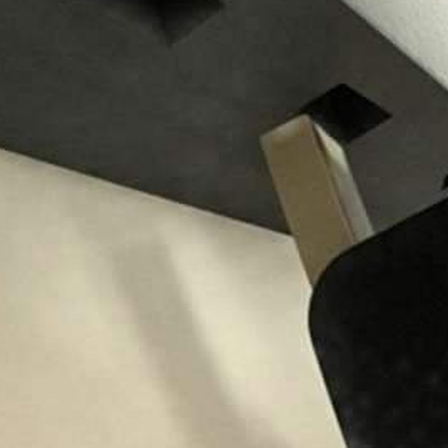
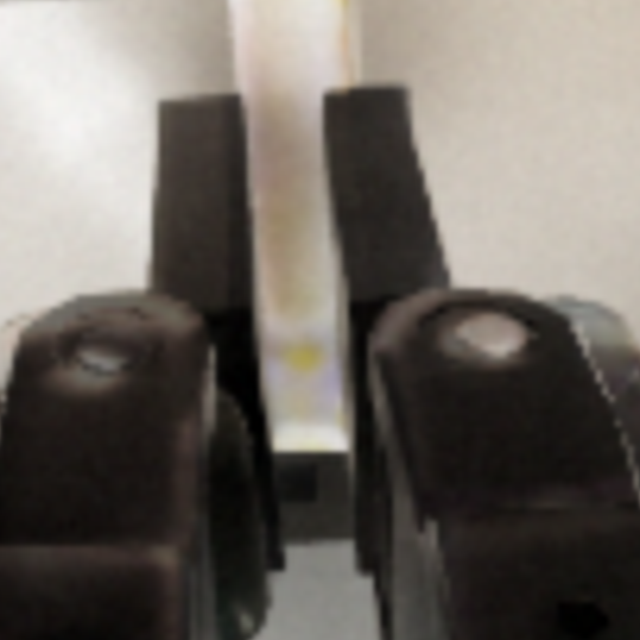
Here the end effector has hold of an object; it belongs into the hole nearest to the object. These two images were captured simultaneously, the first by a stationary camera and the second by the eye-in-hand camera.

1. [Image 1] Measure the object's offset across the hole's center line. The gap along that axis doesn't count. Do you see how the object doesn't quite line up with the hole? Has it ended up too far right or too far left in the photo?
It's ended up too far left.
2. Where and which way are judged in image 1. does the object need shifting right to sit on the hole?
yes
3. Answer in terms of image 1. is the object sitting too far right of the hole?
no
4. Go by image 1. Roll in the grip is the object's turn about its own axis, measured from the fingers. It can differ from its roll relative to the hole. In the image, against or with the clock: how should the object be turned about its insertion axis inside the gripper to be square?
against the clock
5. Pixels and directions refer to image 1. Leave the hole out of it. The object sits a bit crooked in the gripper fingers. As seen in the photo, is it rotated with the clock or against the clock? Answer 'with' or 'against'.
with
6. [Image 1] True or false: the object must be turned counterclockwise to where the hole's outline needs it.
True
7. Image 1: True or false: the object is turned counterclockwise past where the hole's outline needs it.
False
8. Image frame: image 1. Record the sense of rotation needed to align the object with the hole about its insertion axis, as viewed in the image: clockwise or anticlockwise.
anticlockwise
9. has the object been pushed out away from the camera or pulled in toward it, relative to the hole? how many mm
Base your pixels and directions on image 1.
pulled in toward the camera, 4.9 mm
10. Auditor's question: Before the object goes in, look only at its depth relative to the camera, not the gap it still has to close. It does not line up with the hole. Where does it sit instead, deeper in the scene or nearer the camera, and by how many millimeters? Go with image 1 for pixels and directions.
Nearer the camera, 4.9 mm
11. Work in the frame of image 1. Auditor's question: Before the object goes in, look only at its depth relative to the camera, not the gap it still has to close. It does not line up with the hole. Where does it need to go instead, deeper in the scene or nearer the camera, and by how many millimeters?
Deeper in the scene, 4.9 mm
